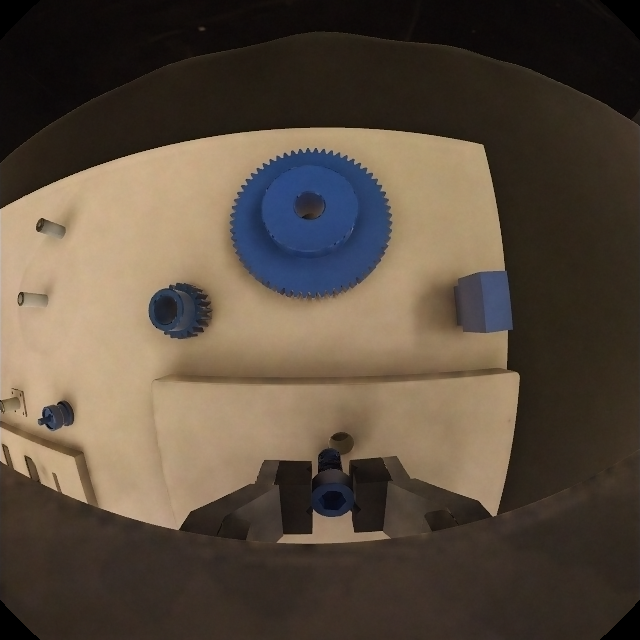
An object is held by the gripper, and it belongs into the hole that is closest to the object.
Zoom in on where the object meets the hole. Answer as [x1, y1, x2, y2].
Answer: [290, 430, 390, 530]
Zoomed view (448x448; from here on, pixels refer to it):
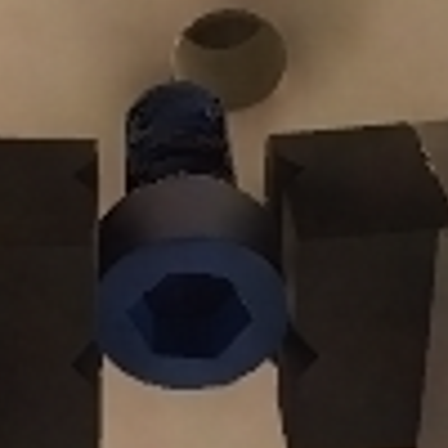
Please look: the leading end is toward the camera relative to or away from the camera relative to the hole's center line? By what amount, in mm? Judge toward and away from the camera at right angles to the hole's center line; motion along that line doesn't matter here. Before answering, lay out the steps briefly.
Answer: Leading end at (175, 123), hole at (229, 62)
Gap along the axis ≈ 1.7 mm
Pushed straight in, it lands at (175, 114)
Its miss has a component of 45.4 px away from the camera
Scale that way ≈ 10.71 px/mm
Offset = 45.4 / 10.71 = 4.2 mm
So: away, 4.2 mm
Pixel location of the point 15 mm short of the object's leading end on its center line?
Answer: (181, 214)
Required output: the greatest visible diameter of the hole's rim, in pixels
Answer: 111 px
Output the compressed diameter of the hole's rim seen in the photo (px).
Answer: 98 px
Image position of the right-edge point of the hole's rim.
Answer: (284, 54)
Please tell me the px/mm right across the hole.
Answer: 12.3
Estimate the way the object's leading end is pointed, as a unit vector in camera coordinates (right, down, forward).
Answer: [0.00, 0.00, 1.00]
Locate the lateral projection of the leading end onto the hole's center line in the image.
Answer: (231, 70)
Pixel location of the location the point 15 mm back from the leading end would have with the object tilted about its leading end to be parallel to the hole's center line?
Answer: (181, 212)
